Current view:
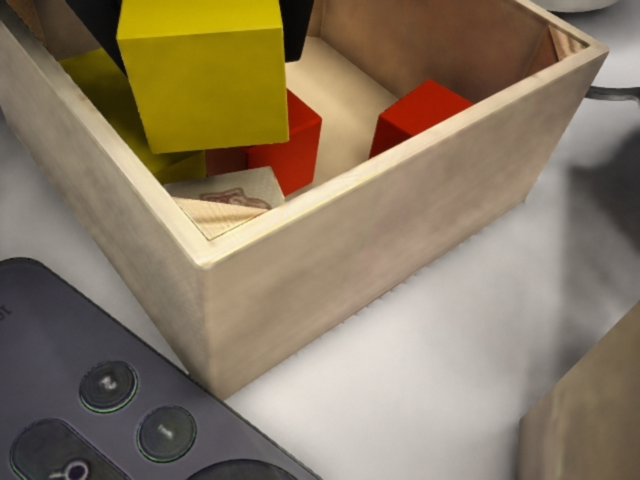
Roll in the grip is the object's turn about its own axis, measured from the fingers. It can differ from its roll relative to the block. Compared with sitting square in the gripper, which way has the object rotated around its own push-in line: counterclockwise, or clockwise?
It has rotated clockwise, by 2 degrees.
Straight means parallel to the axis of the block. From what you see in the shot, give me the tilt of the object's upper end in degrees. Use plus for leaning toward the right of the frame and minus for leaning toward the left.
-6°
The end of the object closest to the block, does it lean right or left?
It leans right.
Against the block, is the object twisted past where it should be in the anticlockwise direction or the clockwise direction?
clockwise
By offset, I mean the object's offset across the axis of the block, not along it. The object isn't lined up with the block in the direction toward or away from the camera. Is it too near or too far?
Too far
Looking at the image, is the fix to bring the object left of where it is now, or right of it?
The fix is to bring it right.
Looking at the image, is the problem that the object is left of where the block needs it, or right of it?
It's left of it.
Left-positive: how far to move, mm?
-2.1 mm
